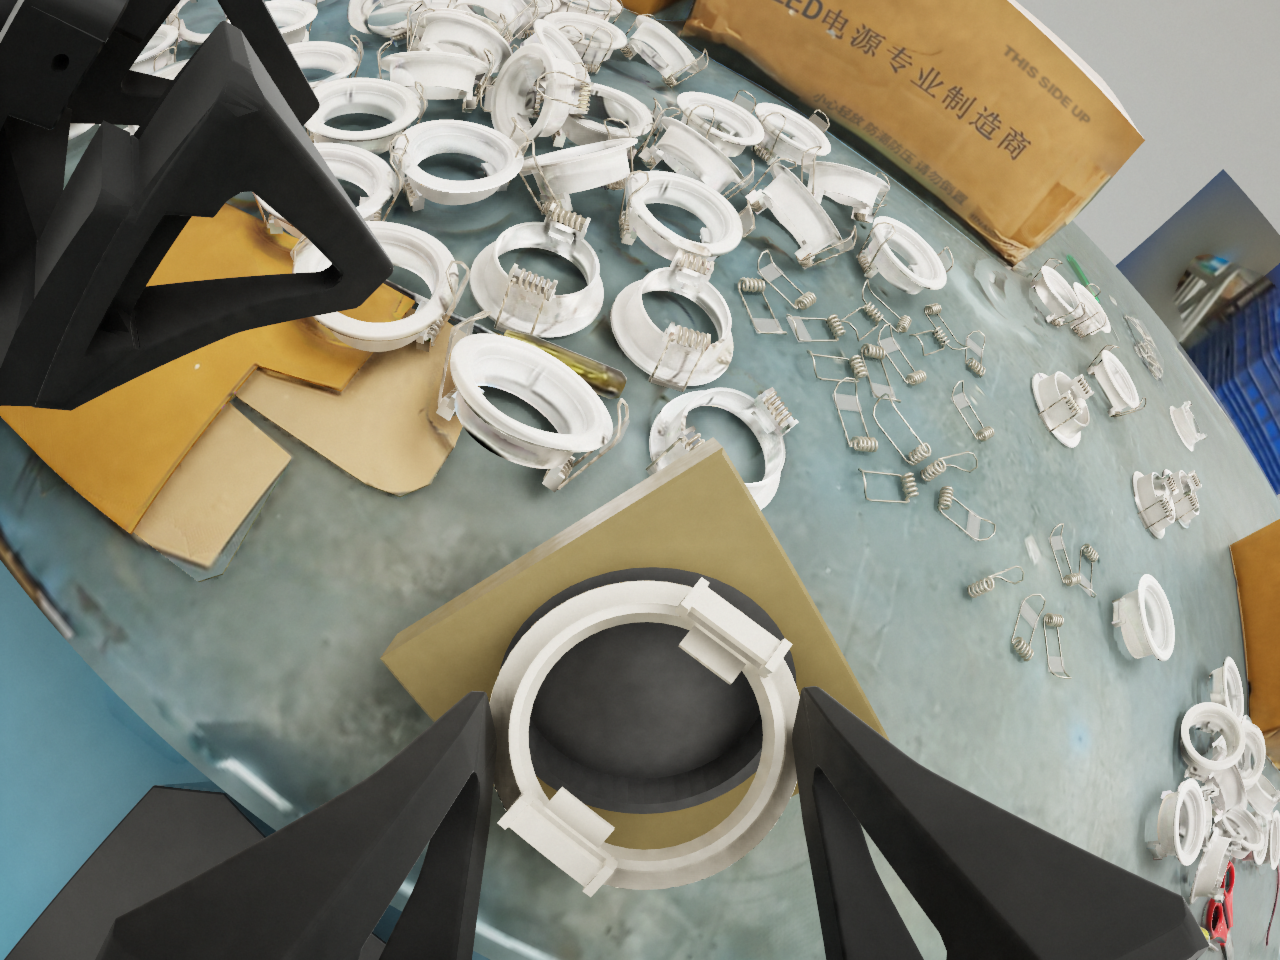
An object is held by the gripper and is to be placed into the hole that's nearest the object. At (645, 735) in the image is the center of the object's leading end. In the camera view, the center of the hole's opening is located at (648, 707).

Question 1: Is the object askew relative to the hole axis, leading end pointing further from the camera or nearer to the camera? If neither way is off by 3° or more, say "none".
Further
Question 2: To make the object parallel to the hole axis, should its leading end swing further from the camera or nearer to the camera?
Nearer
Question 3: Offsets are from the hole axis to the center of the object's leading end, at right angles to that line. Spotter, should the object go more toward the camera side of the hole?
No
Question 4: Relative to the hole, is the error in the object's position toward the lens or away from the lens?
Toward the lens
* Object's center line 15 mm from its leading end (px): (646, 737)
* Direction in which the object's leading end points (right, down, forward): [-0.01, 0.39, 0.92]
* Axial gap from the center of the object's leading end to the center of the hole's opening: 22.6 mm
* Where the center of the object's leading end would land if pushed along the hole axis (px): (641, 676)
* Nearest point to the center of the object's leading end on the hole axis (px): (653, 768)
